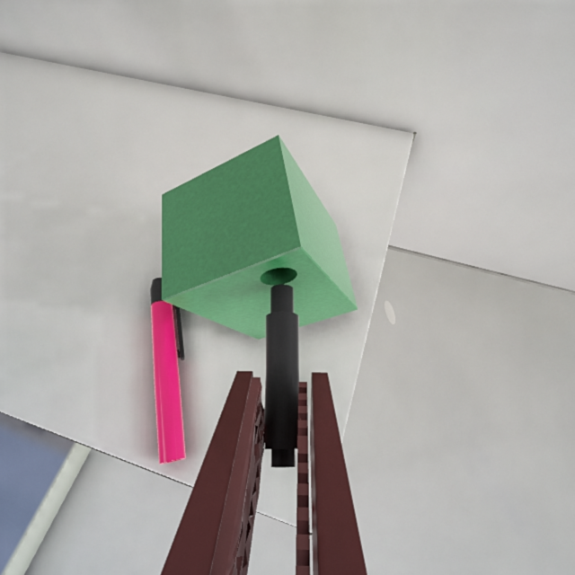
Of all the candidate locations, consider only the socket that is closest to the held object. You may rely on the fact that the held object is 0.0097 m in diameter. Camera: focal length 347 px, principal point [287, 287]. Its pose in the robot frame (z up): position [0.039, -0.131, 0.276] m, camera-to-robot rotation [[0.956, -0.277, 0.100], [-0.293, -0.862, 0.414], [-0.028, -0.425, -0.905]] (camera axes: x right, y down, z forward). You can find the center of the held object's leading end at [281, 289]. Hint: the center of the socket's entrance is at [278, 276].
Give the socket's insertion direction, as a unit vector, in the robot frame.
[0.14, 0.99, 0.00]
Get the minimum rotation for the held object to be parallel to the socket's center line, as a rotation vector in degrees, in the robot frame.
[-1, 0, 8]
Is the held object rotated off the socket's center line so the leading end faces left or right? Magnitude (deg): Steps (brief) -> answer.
Leading end at [281, 289]
30 mm back along its center line: [282, 391]
If it were straight, that would be at [298, 389]
The difference has a component of 15.9 px left
At about 3.75 px/mm, that's 15.9 / 3.75 = 4.2 mm
Its tail end leans asin(4.2 / 30) = 8° that way, so its leading end points right
So: Right, 8°
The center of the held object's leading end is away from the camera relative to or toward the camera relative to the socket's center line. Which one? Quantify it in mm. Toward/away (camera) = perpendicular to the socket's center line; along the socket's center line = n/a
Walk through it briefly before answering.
Leading end at [281, 289], socket at [278, 276]
Gap along the axis ≈ 3.1 mm
Pushed straight in, it lands at [280, 279]
Its miss has a component of 3.4 px away from the camera
Scale that way ≈ 1.48 px/mm
Offset = 3.4 / 1.48 = 2.3 mm
So: Away, 2.3 mm
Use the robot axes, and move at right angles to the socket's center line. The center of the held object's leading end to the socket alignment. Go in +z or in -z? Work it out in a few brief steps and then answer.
Move right ≈ -0.4 mm, along [0.99, -0.14, 0.02]
Move away from the camera ≈ -2.3 mm, along [0.02, 0.00, -1.00]
z: -0.4 × 0.02 + -2.3 × -1.0 = 2.3 mm
So: +z
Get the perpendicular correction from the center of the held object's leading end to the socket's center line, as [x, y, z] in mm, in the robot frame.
[-0.4, 0.1, 2.3]
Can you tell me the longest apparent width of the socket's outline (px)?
38 px
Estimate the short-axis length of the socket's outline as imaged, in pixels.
17 px
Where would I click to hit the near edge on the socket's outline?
[277, 267]
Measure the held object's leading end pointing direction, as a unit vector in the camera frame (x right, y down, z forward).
[-0.01, -0.91, 0.41]
